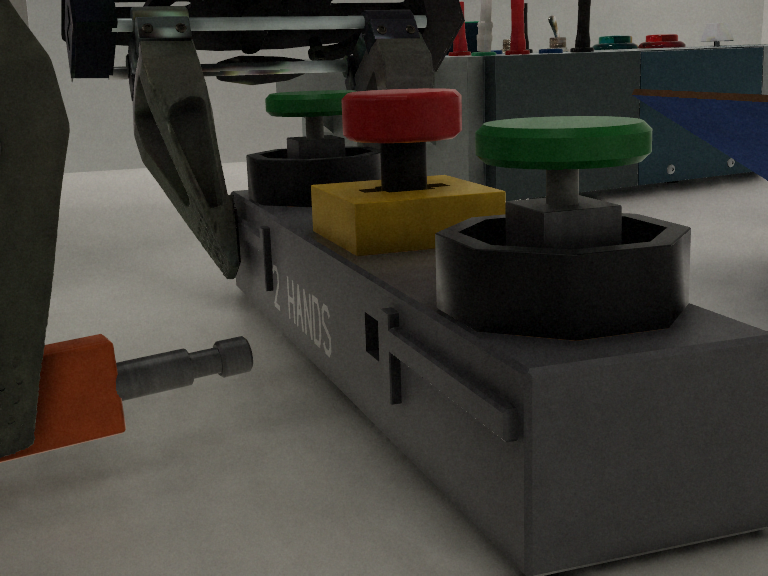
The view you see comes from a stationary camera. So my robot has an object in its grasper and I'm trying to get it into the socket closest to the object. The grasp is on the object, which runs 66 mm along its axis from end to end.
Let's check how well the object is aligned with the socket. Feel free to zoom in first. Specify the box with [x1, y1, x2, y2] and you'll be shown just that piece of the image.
[0, 150, 410, 560]
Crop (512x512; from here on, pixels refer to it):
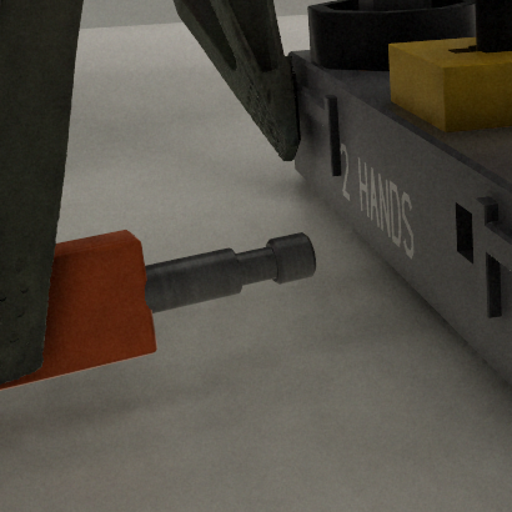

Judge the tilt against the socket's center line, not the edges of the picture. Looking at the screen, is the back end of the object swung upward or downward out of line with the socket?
downward

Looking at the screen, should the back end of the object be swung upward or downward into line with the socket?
upward

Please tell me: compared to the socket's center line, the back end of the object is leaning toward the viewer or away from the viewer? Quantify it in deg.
toward, 7 deg

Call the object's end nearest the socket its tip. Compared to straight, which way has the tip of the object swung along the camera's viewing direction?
Away from the camera

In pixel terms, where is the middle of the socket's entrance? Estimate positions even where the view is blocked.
[464, 232]

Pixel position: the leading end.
[309, 254]

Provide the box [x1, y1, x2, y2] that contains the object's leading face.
[301, 231, 317, 276]

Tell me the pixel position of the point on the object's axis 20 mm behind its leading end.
[196, 279]

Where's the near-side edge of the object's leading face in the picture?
[315, 253]

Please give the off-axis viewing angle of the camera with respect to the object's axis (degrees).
73 deg

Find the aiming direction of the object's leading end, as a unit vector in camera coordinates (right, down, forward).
[0.89, -0.18, 0.42]

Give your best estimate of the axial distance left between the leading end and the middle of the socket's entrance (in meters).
0.0286 m

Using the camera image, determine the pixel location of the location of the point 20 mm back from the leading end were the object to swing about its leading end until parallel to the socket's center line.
[192, 269]

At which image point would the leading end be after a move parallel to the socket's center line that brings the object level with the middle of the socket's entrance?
[465, 233]
